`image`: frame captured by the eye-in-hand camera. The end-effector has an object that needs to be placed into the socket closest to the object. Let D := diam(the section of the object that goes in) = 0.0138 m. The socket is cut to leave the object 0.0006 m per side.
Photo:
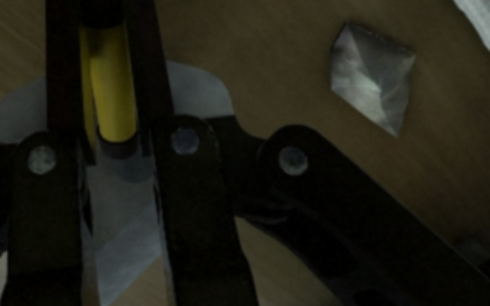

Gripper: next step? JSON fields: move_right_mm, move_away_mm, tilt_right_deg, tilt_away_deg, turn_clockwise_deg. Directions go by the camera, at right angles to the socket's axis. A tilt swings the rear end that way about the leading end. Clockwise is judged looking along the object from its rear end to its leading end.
{"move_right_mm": 3.6, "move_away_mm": -2.2, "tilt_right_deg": -6, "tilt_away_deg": -11, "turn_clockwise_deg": 0}
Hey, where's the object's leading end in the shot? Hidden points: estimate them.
(120, 148)
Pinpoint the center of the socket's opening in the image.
(136, 161)
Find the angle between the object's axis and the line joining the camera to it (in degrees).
43
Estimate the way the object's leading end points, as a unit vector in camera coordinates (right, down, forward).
[0.05, 0.78, 0.63]
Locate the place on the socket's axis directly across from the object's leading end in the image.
(133, 151)
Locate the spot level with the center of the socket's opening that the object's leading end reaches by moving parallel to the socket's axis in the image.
(124, 159)
